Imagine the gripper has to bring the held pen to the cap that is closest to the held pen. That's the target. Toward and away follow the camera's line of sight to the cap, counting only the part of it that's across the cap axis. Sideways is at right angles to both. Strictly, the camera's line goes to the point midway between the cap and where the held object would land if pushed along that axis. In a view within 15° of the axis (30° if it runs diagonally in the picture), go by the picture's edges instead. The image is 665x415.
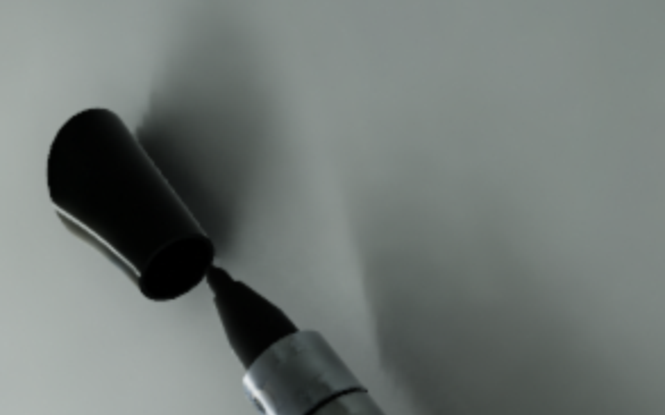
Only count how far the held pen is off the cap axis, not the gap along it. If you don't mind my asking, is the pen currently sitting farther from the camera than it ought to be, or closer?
closer
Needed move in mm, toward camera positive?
-9 mm
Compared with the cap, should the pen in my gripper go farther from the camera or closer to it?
It should go farther from the camera.
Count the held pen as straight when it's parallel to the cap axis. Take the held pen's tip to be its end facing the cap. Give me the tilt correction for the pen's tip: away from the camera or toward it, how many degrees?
Away from the camera, 3.0°
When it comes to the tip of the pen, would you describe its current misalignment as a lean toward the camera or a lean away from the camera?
Toward
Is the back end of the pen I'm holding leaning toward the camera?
No.
